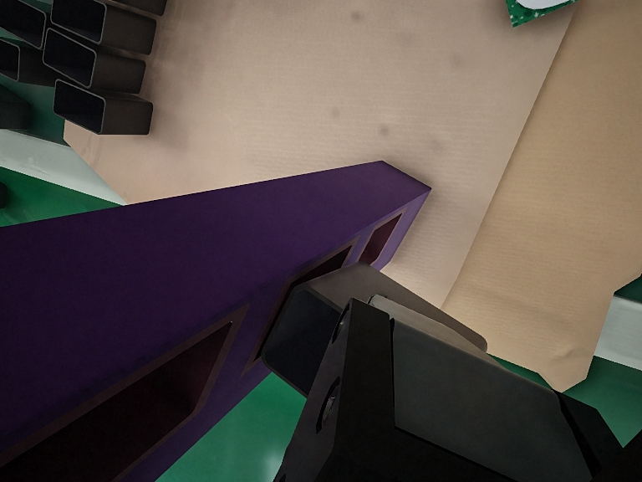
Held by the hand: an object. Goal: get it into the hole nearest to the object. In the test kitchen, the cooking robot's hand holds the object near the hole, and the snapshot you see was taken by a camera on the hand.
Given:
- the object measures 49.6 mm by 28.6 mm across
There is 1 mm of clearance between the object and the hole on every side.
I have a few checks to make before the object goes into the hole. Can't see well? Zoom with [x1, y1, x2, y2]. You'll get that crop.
[200, 180, 450, 430]
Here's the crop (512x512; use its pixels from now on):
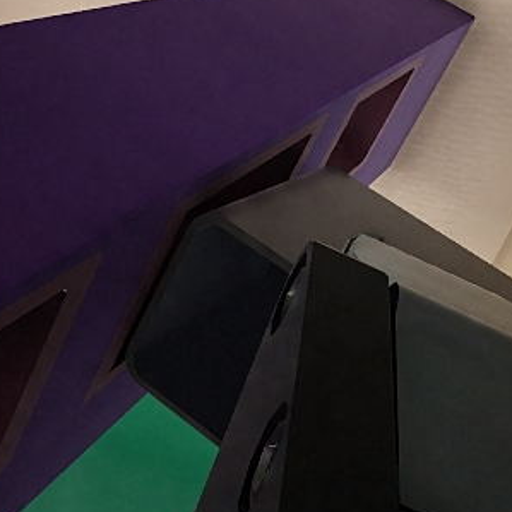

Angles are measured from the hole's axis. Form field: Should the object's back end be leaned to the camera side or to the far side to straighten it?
The back end should be leaned 4° to the far side.

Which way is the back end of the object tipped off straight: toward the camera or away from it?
The back end is tipped toward the camera.

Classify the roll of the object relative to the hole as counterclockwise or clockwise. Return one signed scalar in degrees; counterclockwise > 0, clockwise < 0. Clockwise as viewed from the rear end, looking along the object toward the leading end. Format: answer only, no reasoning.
-6

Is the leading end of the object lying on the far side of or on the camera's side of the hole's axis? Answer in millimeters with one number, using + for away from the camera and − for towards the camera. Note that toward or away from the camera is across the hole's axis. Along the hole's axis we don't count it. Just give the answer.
-5.0

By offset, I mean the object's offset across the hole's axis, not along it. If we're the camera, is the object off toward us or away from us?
toward us

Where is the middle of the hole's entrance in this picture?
(222, 239)

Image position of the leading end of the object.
(232, 249)

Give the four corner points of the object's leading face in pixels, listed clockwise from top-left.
(197, 207), (321, 161), (257, 279), (118, 363)

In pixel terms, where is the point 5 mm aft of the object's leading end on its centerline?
(257, 267)

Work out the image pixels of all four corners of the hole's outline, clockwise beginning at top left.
(187, 211), (314, 131), (247, 257), (108, 373)

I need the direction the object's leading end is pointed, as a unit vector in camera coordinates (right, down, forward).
[-0.80, -0.51, 0.31]

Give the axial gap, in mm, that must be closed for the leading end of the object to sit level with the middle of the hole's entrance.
3.4 mm

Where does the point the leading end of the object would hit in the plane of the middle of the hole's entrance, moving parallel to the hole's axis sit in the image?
(215, 238)

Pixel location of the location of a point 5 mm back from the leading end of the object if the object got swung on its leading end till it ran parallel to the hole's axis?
(257, 266)
